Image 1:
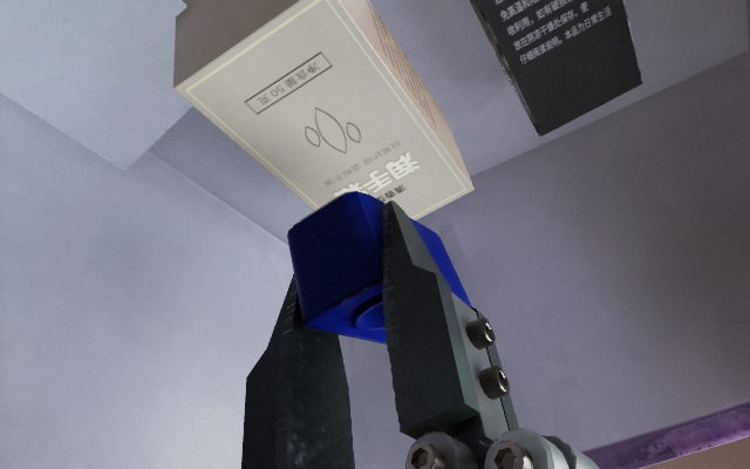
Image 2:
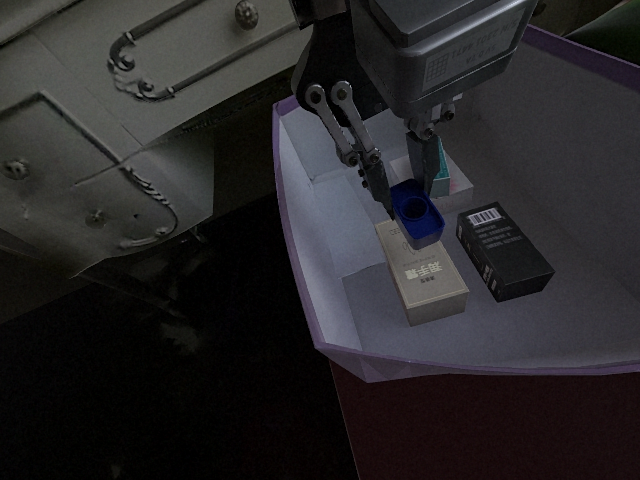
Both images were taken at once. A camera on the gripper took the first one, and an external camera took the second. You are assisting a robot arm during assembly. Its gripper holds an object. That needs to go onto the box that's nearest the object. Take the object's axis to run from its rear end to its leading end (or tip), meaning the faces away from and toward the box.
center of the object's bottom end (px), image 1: [368, 232]
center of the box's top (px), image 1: [346, 147]
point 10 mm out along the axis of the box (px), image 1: [352, 170]
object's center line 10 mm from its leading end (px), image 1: [379, 265]
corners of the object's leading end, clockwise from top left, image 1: [277, 230], [353, 180], [444, 234], [379, 271]
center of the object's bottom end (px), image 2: [413, 222]
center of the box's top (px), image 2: [414, 252]
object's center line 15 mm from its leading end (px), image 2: [413, 213]
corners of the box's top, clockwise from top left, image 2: [374, 223], [422, 207], [469, 291], [406, 308]
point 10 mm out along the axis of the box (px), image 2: [414, 246]
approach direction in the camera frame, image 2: [0.32, 0.57, 0.76]
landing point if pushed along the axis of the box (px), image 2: [415, 248]
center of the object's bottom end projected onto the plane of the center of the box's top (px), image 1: [345, 136]

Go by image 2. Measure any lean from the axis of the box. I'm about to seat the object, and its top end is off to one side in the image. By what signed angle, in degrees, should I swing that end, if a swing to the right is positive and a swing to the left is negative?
-3°

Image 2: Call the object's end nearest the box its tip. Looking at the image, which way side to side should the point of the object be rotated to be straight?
Right

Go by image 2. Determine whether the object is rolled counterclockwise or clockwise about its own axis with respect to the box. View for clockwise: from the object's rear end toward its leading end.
counterclockwise

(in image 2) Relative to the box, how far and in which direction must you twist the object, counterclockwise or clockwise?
Twist it 7° clockwise.

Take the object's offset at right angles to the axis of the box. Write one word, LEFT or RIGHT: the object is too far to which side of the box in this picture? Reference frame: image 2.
RIGHT

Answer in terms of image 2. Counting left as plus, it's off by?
-0.9 mm

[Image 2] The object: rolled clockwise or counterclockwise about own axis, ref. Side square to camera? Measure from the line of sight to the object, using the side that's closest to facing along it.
counterclockwise

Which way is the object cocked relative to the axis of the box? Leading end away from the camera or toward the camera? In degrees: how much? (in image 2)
11 degrees away

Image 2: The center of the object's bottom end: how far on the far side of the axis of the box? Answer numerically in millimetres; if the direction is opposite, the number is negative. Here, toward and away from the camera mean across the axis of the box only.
+4.3

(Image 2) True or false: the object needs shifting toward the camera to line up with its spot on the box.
True
